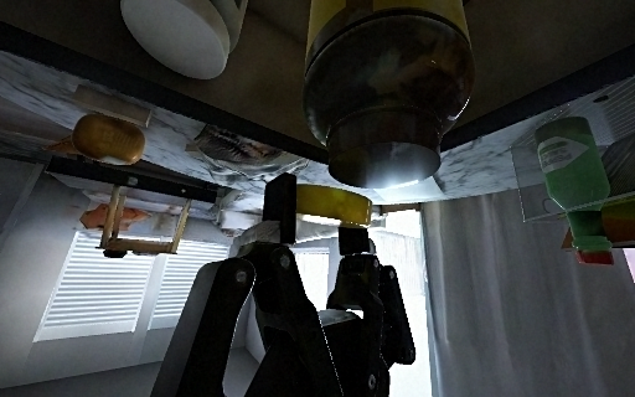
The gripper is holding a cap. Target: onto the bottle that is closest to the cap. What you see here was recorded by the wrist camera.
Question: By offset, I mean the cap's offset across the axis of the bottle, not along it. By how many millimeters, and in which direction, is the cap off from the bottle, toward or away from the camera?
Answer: 28.6 mm away from the camera

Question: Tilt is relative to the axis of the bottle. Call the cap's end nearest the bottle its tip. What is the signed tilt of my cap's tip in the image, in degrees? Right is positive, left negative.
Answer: 7°

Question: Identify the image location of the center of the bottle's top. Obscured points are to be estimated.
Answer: [380, 171]

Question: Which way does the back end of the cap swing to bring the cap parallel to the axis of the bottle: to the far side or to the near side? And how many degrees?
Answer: 5 degrees to the near side

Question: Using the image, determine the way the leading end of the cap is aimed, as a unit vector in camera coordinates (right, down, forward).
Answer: [0.17, -0.97, 0.19]

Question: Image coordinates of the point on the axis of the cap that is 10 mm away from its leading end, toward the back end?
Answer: [323, 213]

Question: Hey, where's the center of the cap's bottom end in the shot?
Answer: [325, 197]

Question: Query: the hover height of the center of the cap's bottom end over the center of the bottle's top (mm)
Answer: 4.3
